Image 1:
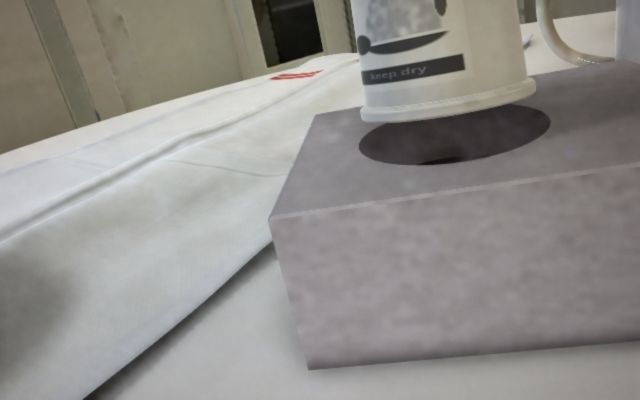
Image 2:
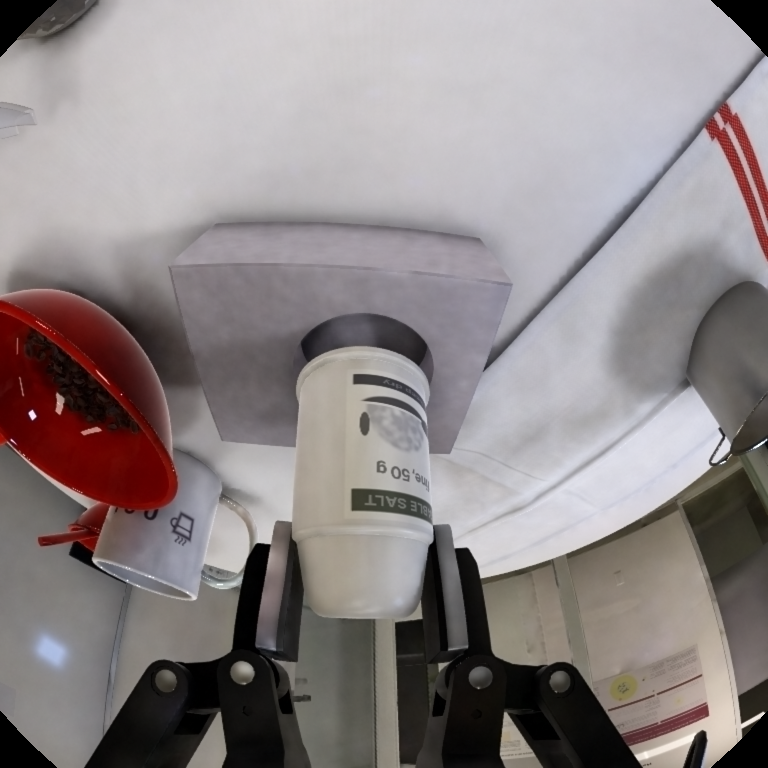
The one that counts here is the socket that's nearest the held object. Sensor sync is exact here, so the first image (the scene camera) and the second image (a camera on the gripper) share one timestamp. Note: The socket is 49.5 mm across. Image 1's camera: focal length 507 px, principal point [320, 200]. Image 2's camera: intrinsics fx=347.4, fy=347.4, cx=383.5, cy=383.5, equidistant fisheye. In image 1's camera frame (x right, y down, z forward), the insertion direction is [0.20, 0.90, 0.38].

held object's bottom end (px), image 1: [445, 105]
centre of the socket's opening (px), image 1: [449, 130]
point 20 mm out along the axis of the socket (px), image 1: [441, 55]
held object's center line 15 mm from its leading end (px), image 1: [437, 48]
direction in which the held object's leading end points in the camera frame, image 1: [0.19, 0.95, 0.25]
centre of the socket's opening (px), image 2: [363, 373]
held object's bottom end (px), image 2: [362, 392]
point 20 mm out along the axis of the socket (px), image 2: [362, 416]
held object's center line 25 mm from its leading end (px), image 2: [360, 458]
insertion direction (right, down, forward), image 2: [-0.02, -0.69, 0.73]
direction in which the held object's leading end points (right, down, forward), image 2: [-0.01, -0.78, 0.63]
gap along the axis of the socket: 0.0063 m
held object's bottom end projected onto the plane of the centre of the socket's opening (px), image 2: [363, 380]
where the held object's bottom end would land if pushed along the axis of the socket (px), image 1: [447, 127]

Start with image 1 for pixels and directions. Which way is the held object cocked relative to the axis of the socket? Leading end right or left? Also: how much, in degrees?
1 degree right

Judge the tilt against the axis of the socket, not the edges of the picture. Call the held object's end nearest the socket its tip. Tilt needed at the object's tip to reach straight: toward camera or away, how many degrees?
Away, 8°

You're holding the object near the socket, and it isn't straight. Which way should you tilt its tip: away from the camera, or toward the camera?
away

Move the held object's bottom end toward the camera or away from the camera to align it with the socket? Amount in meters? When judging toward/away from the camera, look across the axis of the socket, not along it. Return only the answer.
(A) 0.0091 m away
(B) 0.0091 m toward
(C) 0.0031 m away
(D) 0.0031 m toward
D

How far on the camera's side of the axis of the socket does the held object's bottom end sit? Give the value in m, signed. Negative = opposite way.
-0.0031

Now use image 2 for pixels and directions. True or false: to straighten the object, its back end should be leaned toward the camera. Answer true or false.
true

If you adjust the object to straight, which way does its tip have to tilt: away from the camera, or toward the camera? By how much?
Away from the camera, 8 degrees
